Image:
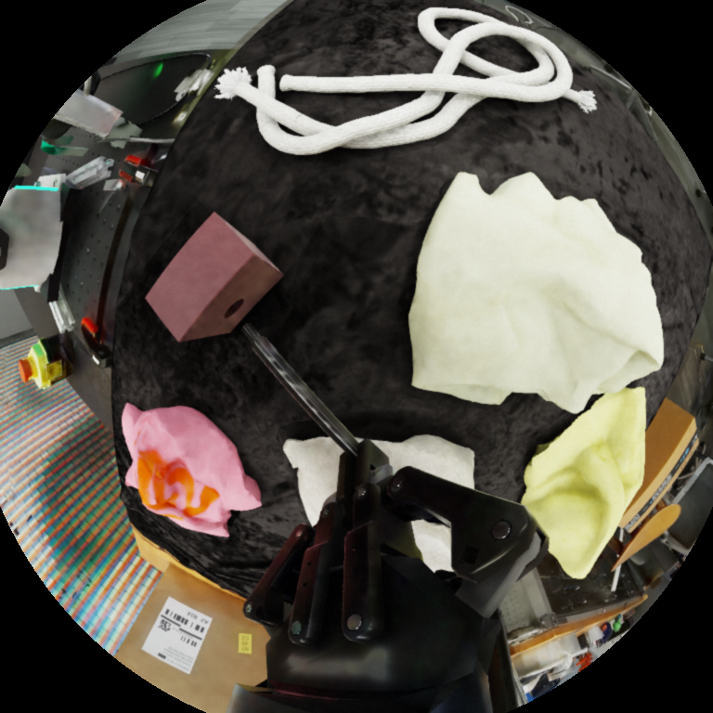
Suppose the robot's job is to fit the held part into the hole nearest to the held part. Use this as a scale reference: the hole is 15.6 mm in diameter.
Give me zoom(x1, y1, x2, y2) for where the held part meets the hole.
zoom(200, 290, 300, 390)
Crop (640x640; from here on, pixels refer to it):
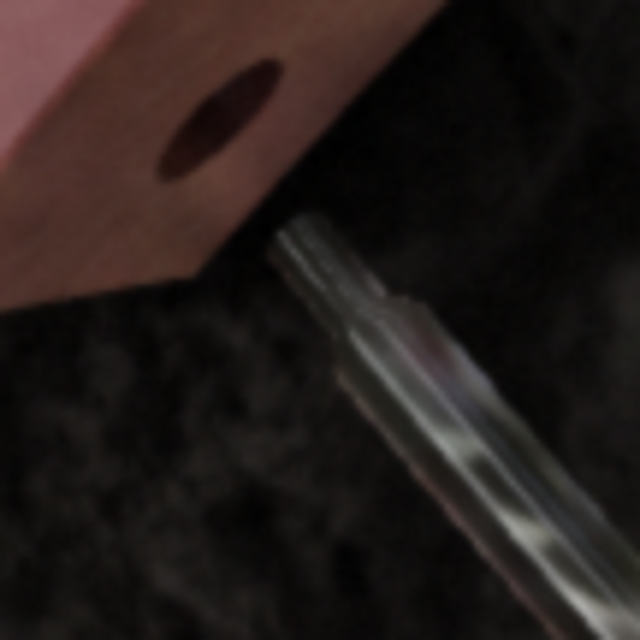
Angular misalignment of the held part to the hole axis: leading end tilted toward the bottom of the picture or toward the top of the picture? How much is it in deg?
4° up
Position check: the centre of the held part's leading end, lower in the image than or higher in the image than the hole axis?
lower
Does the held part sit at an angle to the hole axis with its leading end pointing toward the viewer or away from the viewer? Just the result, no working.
away
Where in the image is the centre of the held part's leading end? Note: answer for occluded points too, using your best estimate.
[293, 233]
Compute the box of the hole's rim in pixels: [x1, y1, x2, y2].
[155, 57, 283, 182]
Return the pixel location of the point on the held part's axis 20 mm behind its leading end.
[430, 401]
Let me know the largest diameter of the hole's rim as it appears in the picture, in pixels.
171
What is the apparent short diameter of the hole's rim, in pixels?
48
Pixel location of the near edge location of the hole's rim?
[203, 101]
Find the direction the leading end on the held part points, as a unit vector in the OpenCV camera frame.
[-0.66, -0.75, -0.03]
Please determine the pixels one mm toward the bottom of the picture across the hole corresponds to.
10.9
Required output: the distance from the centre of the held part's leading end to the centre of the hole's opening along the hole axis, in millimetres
13.1
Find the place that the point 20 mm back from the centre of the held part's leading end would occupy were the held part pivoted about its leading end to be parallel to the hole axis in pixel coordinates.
[444, 393]
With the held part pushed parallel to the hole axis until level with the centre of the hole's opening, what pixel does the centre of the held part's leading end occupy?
[200, 131]
